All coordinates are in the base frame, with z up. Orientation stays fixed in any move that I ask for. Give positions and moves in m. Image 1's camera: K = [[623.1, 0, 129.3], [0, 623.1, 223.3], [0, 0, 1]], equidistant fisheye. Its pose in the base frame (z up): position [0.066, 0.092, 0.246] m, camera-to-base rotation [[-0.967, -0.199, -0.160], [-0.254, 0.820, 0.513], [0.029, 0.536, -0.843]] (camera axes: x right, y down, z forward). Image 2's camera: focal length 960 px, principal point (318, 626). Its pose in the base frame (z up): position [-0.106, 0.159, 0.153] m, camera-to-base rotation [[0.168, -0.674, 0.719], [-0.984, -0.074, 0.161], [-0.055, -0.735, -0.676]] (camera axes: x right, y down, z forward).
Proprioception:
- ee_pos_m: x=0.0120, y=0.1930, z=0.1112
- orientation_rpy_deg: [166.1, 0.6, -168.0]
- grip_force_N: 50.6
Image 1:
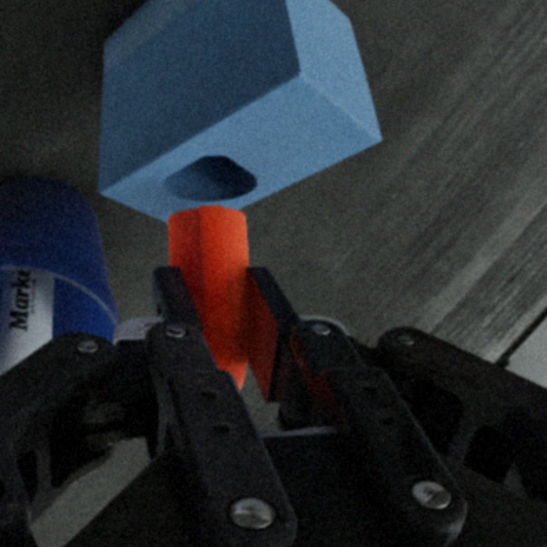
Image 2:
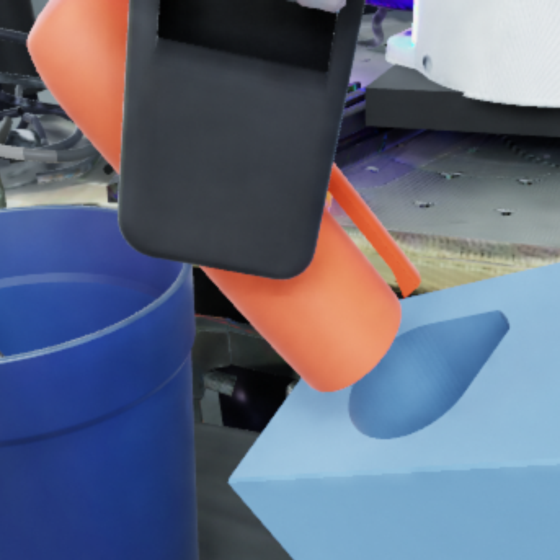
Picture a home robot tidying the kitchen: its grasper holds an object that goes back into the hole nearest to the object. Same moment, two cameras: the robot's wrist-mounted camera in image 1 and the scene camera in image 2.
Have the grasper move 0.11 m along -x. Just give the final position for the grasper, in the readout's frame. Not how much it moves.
x=-0.0980, y=0.1930, z=0.1112
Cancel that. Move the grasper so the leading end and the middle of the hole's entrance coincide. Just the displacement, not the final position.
x=0.0007, y=-0.0082, z=-0.0057
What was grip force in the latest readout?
50.6 N
